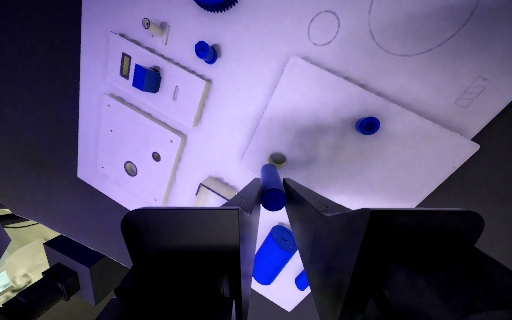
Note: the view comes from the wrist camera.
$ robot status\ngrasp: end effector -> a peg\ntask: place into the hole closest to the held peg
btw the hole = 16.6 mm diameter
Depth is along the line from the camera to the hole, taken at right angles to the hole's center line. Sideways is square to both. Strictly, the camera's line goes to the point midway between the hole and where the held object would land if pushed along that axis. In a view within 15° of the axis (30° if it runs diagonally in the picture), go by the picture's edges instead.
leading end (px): (269, 171)
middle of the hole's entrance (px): (277, 160)
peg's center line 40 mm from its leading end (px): (272, 192)
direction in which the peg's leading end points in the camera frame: [0.03, -0.28, 0.96]
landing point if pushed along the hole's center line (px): (270, 168)
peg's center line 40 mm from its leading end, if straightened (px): (259, 192)
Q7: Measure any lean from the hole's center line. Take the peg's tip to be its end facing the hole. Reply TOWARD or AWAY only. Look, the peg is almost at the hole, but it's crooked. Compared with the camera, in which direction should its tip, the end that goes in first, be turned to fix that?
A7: TOWARD
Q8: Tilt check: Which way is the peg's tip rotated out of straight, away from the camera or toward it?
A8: The tip is rotated 5° away from the camera.
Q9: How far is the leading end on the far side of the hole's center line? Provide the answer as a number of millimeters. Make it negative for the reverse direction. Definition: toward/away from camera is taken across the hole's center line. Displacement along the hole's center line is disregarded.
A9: +10.0
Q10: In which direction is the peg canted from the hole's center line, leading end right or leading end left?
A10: left
